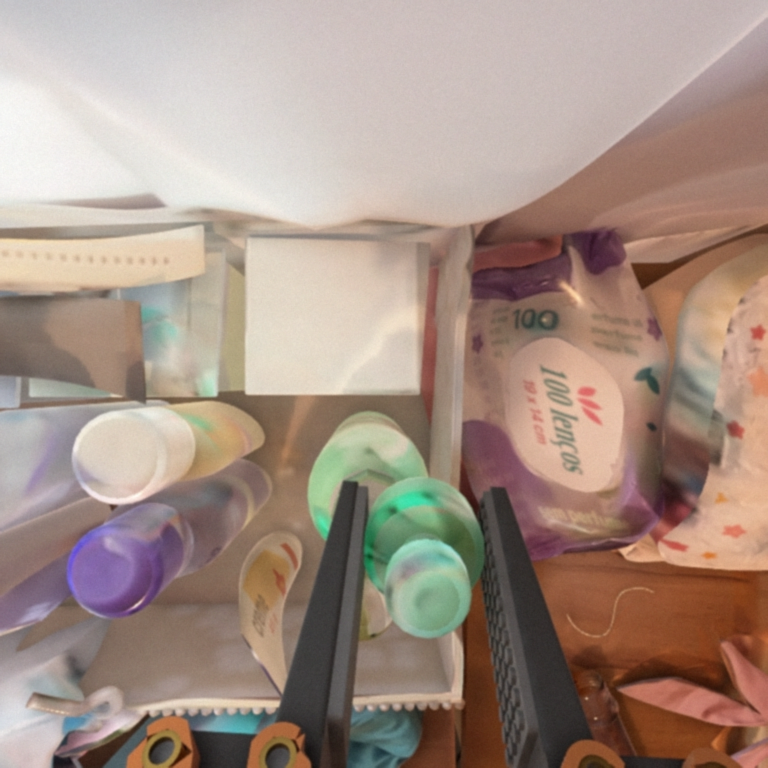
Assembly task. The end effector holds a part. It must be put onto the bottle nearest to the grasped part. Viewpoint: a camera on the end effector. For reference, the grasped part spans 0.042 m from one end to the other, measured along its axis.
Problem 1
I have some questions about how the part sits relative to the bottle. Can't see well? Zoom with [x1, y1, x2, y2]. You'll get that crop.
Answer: [240, 320, 540, 620]
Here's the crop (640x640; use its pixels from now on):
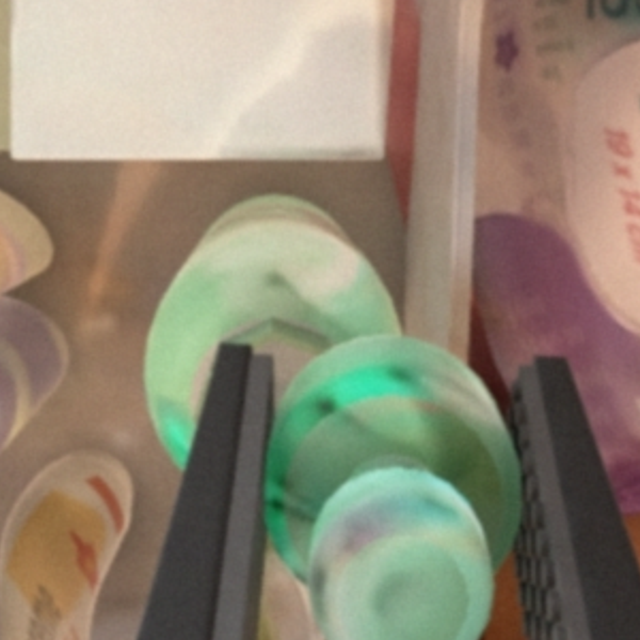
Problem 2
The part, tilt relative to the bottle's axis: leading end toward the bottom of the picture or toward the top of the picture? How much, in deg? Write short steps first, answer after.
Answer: Leading end at (387, 449)
30 mm back along its center line: (396, 546)
If it were straight, that would be at (415, 527)
The difference has a component of 18.6 px toward the bottom of the picture
At about 8.75 px/mm, that's 18.6 / 8.75 = 2.1 mm
Its rear end leans asin(2.1 / 30) = 4° that way, so its leading end points toward the top of the picture
Answer: up, 4 deg
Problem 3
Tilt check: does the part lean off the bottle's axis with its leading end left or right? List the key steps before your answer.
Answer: Leading end at (387, 449)
30 mm back along its center line: (396, 546)
If it were straight, that would be at (415, 527)
The difference has a component of 18.6 px left
At about 8.72 px/mm, that's 18.6 / 8.72 = 2.1 mm
Its rear end leans asin(2.1 / 30) = 4° that way, so its leading end points right
Answer: right
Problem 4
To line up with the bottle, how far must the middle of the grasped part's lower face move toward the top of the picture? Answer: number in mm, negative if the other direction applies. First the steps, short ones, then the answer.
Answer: Leading end at (387, 449), bottle at (277, 414)
Gap along the axis ≈ 28.8 mm
Pushed straight on, it lands at (368, 399)
Its miss has a component of 14.0 px toward the top of the picture
Scale that way ≈ 5.88 px/mm
Offset = 14.0 / 5.88 = 2.4 mm
Answer: -2.4
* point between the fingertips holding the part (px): (389, 414)
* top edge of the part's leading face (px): (387, 333)
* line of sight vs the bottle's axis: 15 deg
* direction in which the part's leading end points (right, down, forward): [0.04, -0.07, 1.00]
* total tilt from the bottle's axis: 6 deg
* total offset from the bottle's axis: 15.8 mm
